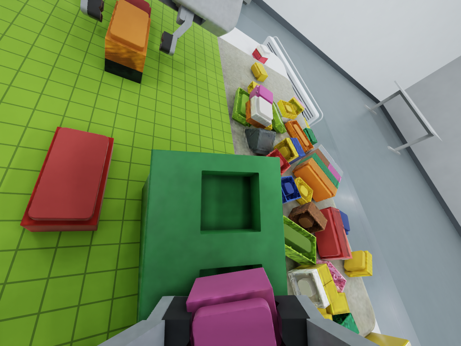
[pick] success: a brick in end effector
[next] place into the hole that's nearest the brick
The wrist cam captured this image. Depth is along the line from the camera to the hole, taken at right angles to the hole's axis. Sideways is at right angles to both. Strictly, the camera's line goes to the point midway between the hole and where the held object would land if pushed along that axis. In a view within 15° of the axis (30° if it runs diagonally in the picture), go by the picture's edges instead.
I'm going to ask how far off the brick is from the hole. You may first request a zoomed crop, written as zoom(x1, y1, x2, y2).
zoom(150, 196, 300, 346)
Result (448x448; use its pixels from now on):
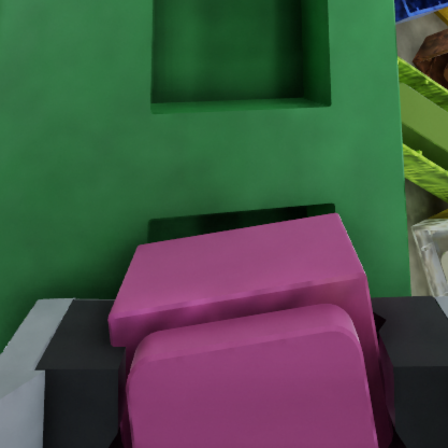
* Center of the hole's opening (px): (246, 318)
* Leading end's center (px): (253, 337)
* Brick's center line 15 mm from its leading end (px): (256, 412)
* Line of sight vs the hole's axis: 28.6°
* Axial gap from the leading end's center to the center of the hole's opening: 6 mm
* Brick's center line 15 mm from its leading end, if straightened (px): (285, 402)
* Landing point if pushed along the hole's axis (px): (244, 317)
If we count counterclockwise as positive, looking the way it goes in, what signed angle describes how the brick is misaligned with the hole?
8.8°
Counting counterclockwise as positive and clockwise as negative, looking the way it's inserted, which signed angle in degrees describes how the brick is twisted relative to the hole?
8.8°
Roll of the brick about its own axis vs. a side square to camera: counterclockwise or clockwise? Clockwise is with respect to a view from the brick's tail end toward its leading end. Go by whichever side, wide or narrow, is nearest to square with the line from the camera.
Counterclockwise
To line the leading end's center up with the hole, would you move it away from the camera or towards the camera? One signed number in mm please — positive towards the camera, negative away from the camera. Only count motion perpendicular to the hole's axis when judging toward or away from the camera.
0
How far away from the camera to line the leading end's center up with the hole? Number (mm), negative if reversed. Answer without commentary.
0
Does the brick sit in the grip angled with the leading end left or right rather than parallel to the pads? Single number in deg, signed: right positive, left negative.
-0.1
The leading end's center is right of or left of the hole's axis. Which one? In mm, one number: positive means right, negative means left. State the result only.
0
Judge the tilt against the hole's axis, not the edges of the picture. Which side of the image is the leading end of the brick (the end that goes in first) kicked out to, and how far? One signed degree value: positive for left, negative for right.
-13.9°
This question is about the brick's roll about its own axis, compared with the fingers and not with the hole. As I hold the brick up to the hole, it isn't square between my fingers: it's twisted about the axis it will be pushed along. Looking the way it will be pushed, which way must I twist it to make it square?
Clockwise
